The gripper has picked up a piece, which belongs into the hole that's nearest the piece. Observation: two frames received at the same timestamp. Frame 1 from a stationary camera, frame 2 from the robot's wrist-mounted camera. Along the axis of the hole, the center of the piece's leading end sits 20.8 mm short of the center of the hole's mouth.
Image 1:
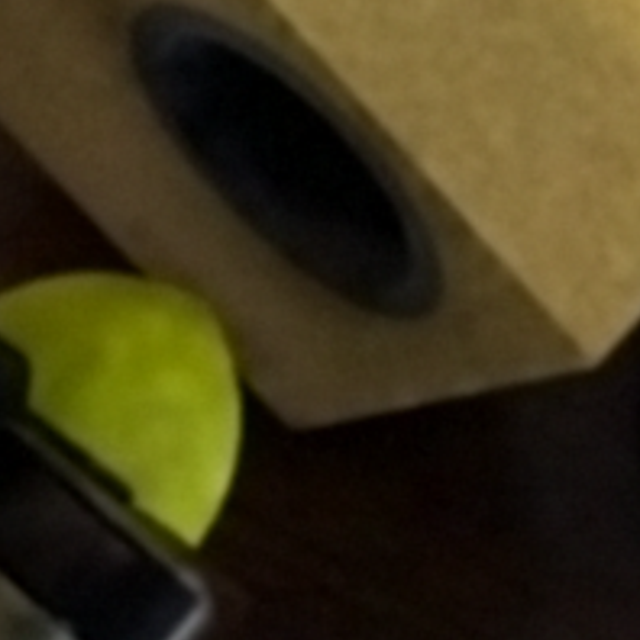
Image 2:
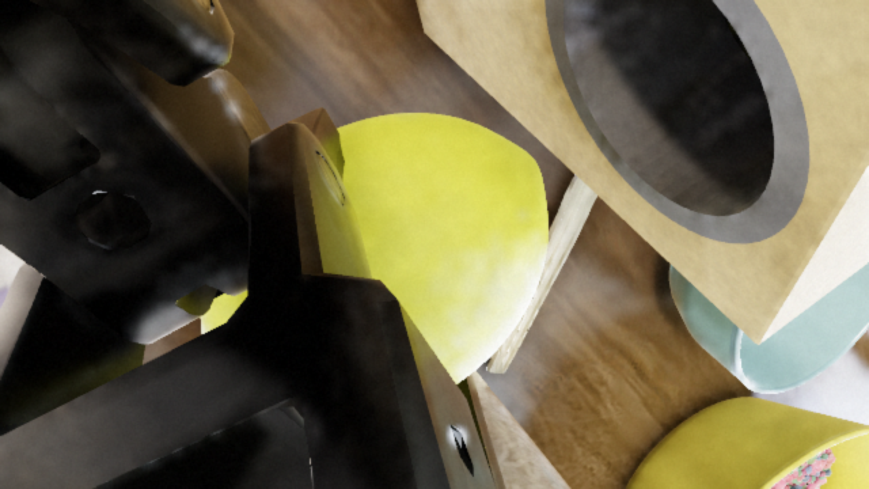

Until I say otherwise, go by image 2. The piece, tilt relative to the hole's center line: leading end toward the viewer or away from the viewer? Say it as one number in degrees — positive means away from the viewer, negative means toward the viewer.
-1

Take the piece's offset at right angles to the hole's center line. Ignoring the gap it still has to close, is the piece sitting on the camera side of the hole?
No

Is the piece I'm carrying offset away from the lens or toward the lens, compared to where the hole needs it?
It's offset away from the lens.
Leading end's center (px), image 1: (203,305)
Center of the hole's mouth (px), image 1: (281,168)
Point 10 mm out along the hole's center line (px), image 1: (233,214)
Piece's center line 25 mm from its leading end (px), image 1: (82,428)
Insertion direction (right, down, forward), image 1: [0.66, -0.69, 0.28]
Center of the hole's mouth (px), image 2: (652,91)
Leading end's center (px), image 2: (535,163)
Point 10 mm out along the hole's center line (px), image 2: (605,122)
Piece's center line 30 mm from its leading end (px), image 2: (390,257)
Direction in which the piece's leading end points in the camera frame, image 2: [0.83, -0.54, 0.12]
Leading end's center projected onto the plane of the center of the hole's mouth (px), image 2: (628,102)
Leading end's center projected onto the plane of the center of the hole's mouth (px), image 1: (301,209)
